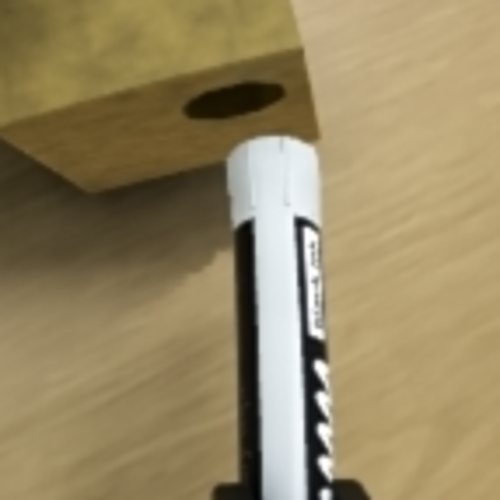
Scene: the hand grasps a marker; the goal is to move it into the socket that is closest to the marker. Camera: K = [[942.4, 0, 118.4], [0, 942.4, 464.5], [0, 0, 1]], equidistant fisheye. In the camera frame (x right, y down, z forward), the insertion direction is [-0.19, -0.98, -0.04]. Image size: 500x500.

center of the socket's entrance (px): [234, 101]
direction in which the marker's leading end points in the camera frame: [0.02, -0.97, 0.25]
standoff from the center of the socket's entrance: 16.0 mm
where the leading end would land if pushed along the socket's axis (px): [256, 90]
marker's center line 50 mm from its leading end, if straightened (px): [321, 394]
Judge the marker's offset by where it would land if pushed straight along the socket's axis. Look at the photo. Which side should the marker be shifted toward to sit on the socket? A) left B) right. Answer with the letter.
A
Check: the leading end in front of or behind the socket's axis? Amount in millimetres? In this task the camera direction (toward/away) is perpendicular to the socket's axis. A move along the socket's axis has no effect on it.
Can't tell exactly from this view: probably between 10.0 mm in front and 1.0 mm behind. A closer look or another angle would help.
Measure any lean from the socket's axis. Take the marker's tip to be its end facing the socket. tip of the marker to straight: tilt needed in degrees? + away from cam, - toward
-19°
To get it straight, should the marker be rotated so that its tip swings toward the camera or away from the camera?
Toward the camera
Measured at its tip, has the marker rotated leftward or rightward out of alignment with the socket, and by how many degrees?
Rightward, 8°
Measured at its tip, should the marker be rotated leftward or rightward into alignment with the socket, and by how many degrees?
Leftward, 8°
